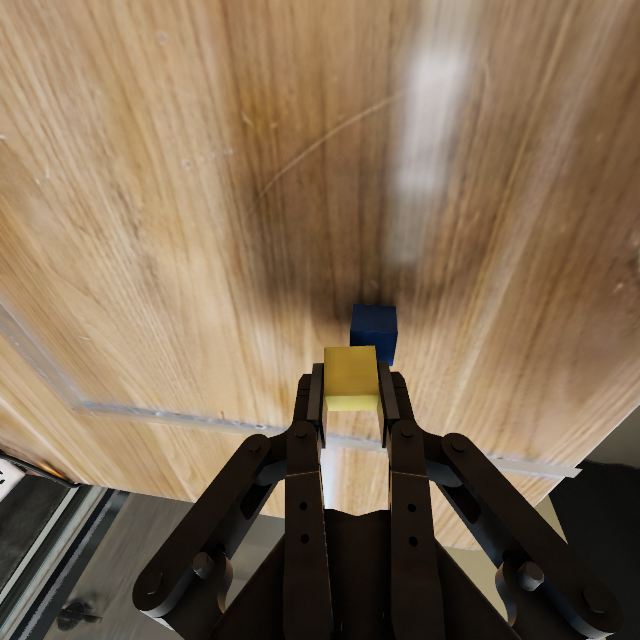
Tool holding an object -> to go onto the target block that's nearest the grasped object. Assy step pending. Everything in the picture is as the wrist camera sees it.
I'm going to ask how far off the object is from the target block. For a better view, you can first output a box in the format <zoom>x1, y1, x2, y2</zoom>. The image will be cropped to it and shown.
<zoom>290, 310, 440, 460</zoom>
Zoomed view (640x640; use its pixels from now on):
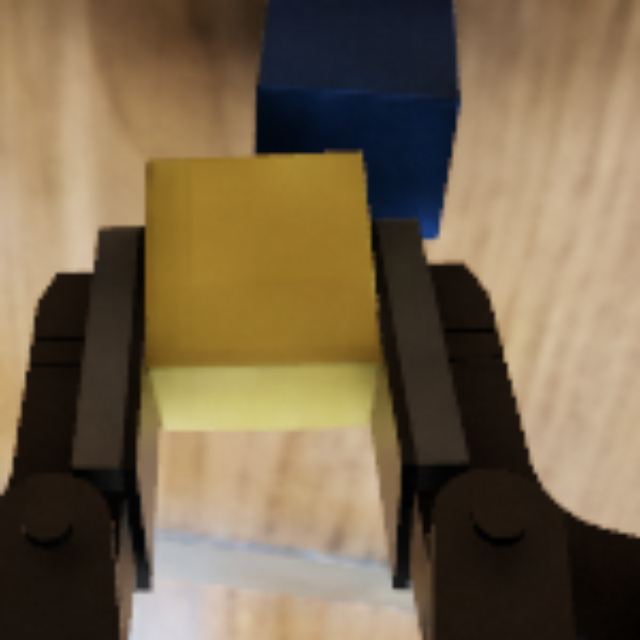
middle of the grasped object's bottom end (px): (254, 199)
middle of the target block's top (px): (350, 167)
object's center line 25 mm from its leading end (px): (263, 394)
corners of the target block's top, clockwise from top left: (254, 85), (463, 101), (439, 244), (249, 226)
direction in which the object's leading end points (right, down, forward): [0.01, -0.85, 0.53]
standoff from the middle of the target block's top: 6.7 mm
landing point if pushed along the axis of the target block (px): (258, 163)
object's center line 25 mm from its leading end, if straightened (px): (237, 356)
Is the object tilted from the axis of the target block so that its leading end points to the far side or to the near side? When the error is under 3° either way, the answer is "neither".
near side
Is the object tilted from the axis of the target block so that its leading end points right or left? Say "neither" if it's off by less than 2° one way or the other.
left
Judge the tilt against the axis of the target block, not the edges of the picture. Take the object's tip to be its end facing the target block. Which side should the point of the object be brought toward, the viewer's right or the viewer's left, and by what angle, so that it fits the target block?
The viewer's right, 7°
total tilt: 21°
